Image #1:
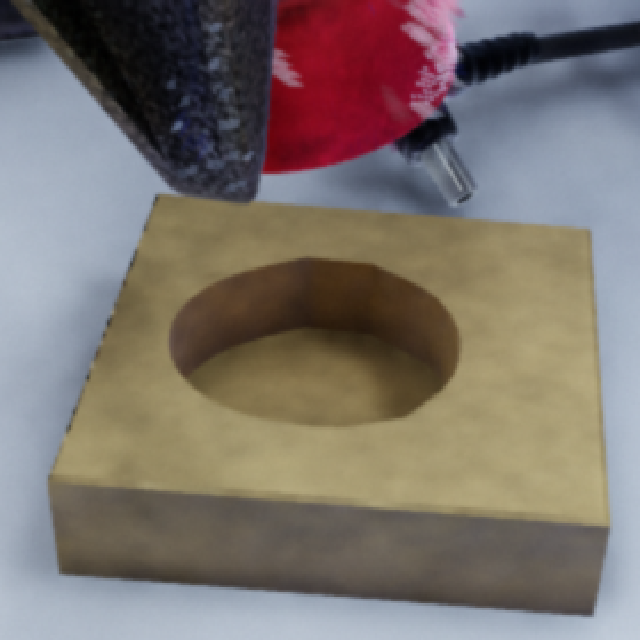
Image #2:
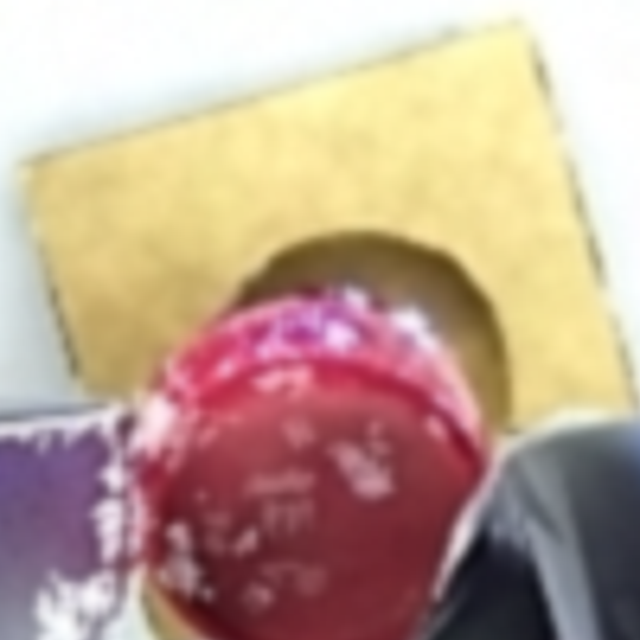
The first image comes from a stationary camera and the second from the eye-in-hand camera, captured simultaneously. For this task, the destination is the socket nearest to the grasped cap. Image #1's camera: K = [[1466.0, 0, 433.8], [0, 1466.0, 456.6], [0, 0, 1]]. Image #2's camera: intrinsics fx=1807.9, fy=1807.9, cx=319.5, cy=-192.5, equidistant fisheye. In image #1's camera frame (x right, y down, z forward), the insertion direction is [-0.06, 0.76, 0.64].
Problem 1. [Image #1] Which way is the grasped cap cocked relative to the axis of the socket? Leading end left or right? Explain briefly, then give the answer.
Leading end at x=323, y=97
10 mm back along its center line: x=303, y=13
If it were straight, that would be at x=325, y=9
The difference has a component of 21.9 px left
At about 9.63 px/mm, that's 21.9 / 9.63 = 2.3 mm
Its rear end leans asin(2.3 / 10) = 13° that way, so its leading end points right
Answer: Right
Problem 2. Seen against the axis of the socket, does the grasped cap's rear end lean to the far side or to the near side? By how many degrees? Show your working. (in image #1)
If it were straight, the grasped cap would be seen about 64° from end-on
It's seen about 61° from end-on
Its rear end leans 64 - 61 = 3° to the near side, so its leading end points to the far side
Answer: Near side, 3°
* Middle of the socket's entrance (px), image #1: x=319, y=337
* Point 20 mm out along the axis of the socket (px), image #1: x=322, y=193
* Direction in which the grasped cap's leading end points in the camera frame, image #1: [0.16, 0.71, 0.69]
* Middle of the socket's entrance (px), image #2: x=356, y=383
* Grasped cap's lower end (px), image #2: x=309, y=440
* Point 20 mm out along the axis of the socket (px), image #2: x=331, y=415
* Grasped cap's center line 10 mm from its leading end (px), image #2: x=308, y=481
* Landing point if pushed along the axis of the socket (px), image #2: x=352, y=385
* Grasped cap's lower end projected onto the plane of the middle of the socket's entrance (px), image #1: x=319, y=334
